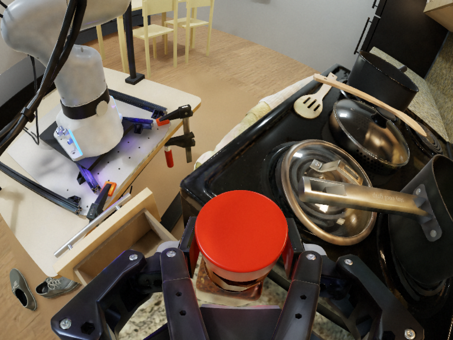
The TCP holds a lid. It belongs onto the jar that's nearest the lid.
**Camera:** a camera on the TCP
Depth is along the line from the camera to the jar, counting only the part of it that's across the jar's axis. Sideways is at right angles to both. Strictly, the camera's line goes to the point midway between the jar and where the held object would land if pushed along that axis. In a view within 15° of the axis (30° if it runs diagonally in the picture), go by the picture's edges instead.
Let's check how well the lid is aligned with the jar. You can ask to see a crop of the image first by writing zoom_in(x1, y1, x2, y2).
zoom_in(170, 190, 310, 330)
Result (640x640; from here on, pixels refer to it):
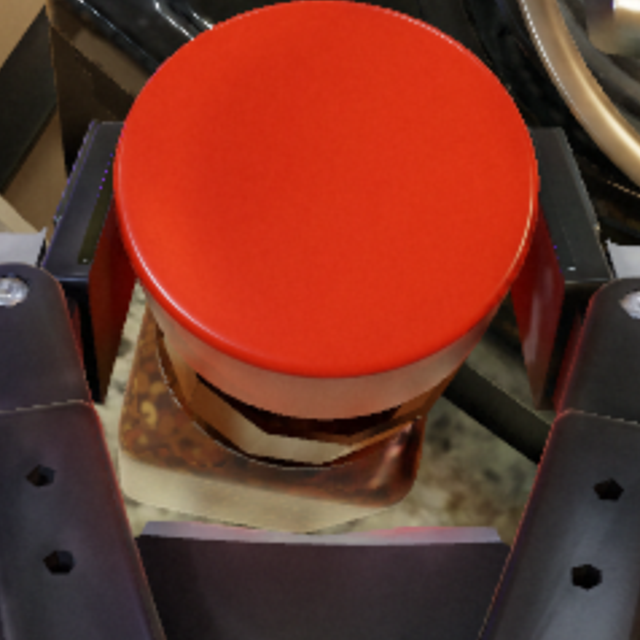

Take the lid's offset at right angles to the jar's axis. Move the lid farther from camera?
No

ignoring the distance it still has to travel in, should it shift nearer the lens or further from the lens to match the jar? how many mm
nearer the lens, 3.3 mm

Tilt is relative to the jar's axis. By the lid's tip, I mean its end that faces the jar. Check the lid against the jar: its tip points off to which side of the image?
Right

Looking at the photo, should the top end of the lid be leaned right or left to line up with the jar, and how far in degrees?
Right, 8°

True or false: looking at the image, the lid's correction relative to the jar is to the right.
True

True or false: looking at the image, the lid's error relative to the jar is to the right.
False
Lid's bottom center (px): (322, 247)
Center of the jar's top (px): (328, 291)
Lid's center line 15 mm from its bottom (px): (324, 211)
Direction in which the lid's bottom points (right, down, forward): [0.04, 0.63, 0.77]
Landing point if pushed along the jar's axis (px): (315, 260)
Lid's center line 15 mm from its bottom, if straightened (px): (342, 213)
